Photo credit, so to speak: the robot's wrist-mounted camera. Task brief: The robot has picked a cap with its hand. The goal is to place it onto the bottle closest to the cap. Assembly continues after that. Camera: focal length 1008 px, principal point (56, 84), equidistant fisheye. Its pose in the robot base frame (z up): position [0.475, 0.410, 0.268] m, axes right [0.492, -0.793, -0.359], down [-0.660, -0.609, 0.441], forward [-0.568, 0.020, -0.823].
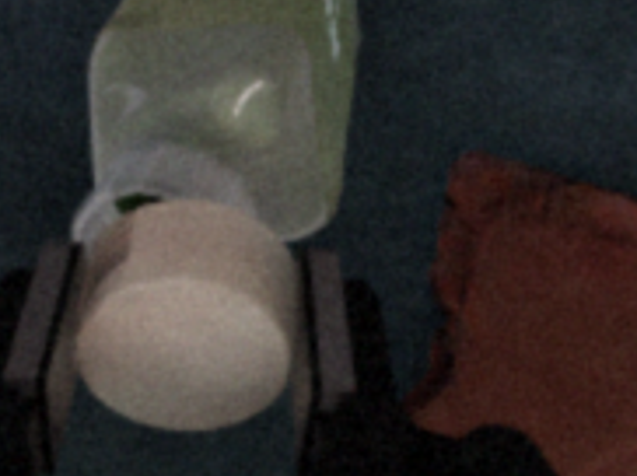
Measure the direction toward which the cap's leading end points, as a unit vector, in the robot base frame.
[-0.05, 0.19, -0.98]
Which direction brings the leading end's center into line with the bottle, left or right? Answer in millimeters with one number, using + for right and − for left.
-8
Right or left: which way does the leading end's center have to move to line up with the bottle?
Left
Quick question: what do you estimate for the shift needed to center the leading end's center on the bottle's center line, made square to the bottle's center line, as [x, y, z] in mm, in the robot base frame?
[-4.2, 6.9, 0.0]
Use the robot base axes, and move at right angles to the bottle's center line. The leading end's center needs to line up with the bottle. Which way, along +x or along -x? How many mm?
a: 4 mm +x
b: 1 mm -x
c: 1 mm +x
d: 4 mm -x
d
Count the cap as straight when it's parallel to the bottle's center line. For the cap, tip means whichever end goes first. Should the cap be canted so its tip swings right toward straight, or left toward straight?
Right
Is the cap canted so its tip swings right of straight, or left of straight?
Left
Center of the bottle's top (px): (154, 261)
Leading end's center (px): (190, 283)
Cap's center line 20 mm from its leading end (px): (182, 363)
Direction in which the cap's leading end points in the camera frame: [0.17, -0.51, 0.84]
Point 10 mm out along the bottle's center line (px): (138, 294)
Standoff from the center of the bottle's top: 4 mm
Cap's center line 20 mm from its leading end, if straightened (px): (159, 354)
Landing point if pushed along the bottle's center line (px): (196, 270)
